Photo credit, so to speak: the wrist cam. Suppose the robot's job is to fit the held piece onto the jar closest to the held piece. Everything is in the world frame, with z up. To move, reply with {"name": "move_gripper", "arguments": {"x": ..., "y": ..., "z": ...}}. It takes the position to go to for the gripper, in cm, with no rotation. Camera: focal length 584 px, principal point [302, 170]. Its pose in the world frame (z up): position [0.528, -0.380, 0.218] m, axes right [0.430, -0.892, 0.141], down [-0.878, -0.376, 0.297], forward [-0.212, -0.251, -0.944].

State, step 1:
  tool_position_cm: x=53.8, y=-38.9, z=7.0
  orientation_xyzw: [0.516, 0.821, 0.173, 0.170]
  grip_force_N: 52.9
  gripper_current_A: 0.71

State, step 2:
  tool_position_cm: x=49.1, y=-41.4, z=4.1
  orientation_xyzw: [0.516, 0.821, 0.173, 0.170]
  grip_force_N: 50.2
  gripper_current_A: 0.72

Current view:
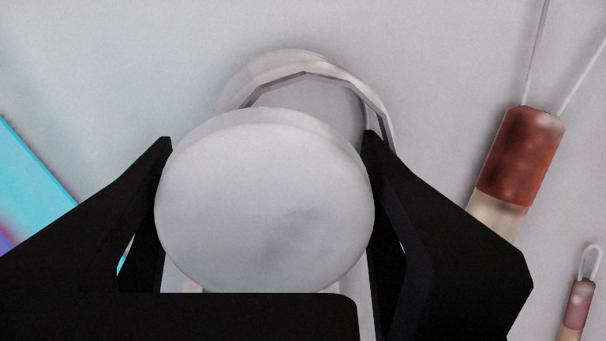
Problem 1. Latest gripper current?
0.72 A
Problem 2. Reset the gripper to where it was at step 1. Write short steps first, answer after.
Now at x=49.1, y=-41.4, z=4.1
Move by x=4.7, y=2.5, z=2.9
x: 49.1 + 4.7 = 53.8
y: -41.4 + 2.5 = -38.9
z: 4.1 + 2.9 = 7.0
Final answer: {"name": "move_gripper", "arguments": {"x": 53.8, "y": -38.9, "z": 7.0}}
